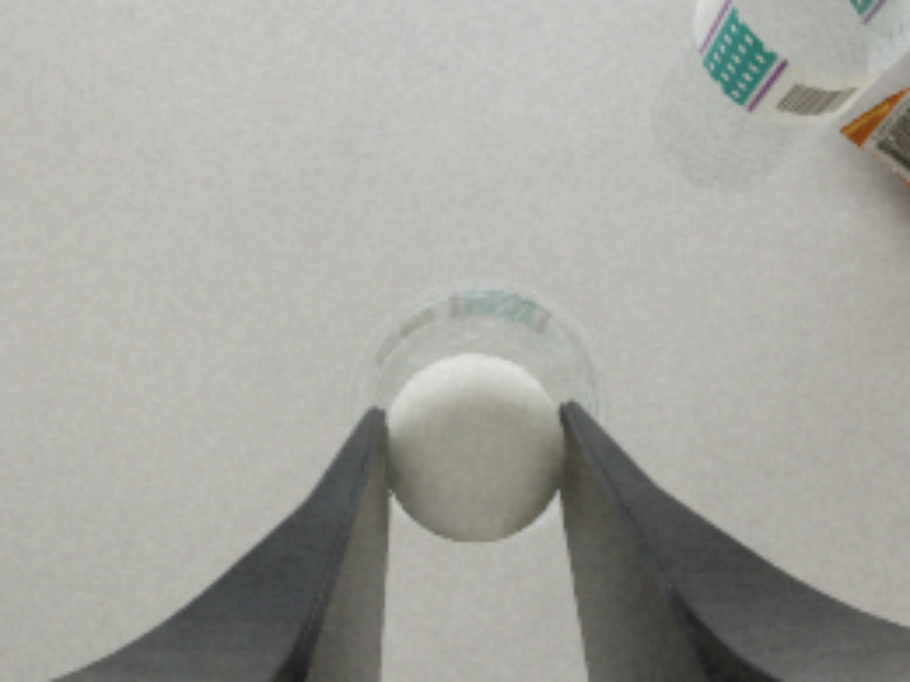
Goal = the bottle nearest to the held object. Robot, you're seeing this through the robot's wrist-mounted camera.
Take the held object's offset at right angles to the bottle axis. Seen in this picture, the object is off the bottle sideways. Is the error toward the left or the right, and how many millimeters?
Toward the left, 1.7 mm

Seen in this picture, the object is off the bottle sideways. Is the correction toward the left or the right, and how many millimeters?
Toward the right, 1.7 mm

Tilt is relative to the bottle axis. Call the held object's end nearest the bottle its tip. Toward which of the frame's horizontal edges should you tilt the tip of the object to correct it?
Toward the bottom edge

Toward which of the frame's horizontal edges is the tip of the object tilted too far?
Toward the top edge

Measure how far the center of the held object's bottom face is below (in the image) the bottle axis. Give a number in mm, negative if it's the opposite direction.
8.9

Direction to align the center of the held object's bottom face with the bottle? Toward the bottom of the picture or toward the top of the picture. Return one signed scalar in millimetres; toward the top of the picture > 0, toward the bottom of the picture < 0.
8.9
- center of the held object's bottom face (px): (473, 440)
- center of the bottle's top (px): (482, 395)
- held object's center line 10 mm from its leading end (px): (475, 457)
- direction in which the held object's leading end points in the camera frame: [-0.05, -0.12, 0.99]

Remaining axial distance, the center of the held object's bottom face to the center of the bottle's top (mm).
Unclear from nearly end-on: roughly 19 to 38 mm. A side view would help.
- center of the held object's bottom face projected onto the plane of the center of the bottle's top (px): (473, 443)
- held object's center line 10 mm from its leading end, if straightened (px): (473, 439)
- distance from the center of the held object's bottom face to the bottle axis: 9.1 mm
